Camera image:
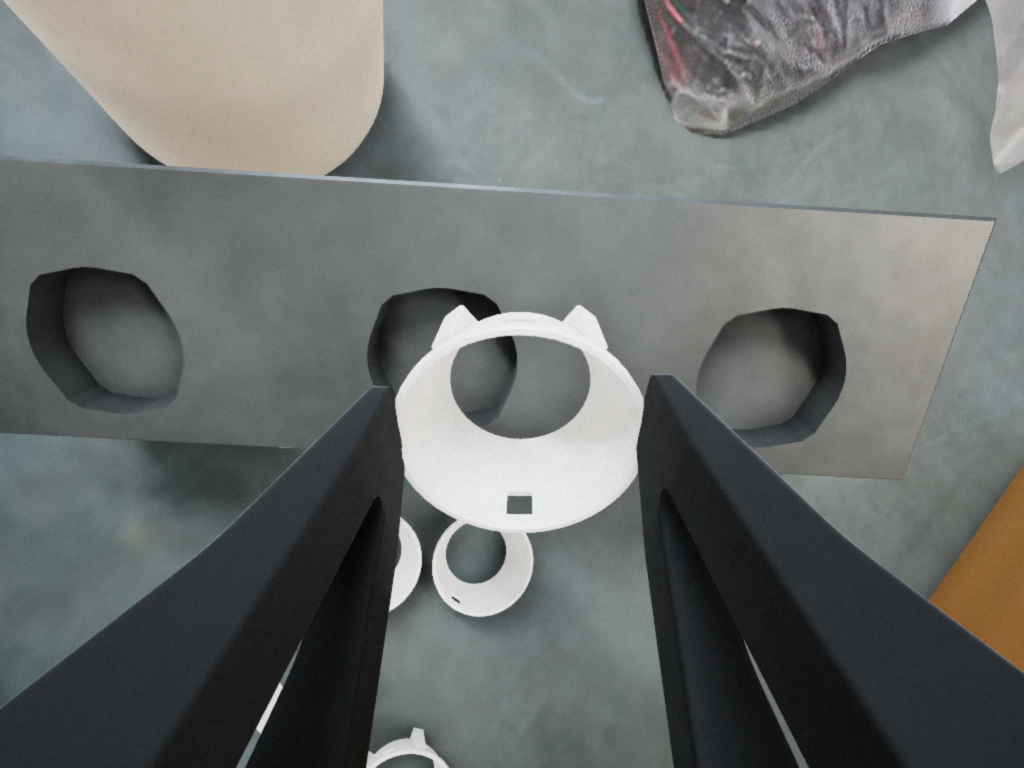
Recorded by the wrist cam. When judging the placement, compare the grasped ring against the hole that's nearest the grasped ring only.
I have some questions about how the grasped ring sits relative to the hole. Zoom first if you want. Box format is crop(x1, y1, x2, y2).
crop(360, 140, 890, 670)
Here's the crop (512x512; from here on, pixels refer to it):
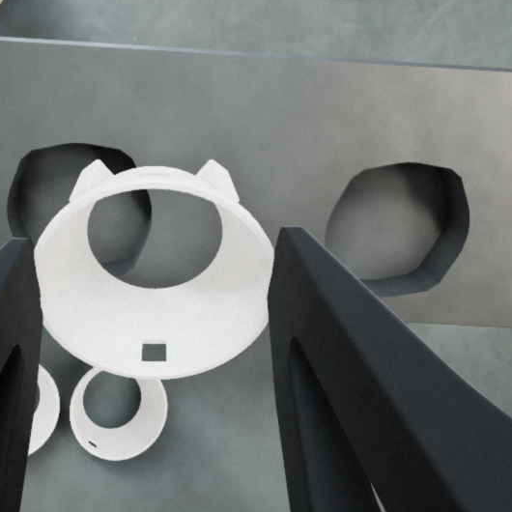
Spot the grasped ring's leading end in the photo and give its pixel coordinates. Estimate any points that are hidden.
(154, 234)
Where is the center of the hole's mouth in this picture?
(79, 215)
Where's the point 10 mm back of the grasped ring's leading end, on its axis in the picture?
(154, 265)
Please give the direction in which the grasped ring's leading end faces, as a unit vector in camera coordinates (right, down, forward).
[0.02, -0.52, 0.85]
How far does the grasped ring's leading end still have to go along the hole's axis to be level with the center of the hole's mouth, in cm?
2.96 cm
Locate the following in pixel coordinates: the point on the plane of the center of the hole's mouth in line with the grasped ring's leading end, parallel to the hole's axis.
(152, 192)
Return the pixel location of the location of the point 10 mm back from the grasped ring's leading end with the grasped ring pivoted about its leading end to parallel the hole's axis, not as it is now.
(155, 255)
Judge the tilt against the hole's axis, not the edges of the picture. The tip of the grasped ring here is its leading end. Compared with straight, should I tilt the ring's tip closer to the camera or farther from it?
Farther from the camera.
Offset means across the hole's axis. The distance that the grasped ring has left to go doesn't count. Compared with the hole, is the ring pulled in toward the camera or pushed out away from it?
Pulled in
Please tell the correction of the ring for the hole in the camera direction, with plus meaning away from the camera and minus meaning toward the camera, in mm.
+9.4 mm
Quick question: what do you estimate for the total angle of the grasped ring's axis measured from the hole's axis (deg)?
11
